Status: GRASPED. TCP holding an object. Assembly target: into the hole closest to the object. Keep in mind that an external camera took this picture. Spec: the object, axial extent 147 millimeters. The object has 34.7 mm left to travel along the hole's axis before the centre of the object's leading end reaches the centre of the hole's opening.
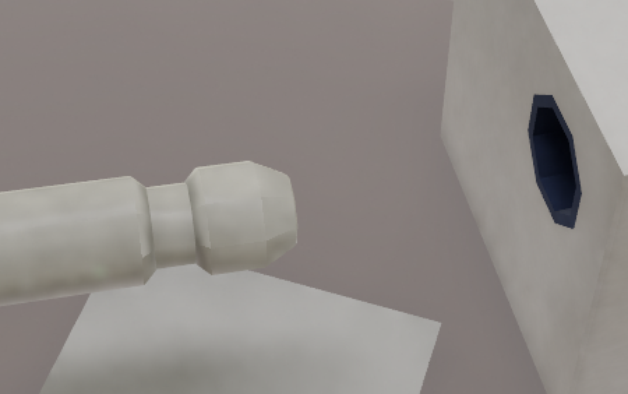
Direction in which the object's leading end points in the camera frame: [0.96, -0.12, 0.25]
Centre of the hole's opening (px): [553, 160]
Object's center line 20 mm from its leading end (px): [116, 232]
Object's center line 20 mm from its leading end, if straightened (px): [118, 243]

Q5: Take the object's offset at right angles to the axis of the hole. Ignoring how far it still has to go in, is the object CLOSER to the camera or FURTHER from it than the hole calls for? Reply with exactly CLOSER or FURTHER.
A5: CLOSER

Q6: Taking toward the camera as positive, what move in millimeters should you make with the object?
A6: -5.6 mm

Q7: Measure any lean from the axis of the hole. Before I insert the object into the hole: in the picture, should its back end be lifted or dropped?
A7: Dropped

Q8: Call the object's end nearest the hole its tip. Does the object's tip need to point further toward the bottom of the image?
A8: No
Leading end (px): [291, 208]

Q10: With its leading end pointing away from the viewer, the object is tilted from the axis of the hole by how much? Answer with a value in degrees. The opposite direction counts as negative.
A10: 0

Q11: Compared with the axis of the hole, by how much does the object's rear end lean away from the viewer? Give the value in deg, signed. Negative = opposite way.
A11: 0
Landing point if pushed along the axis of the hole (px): [567, 153]
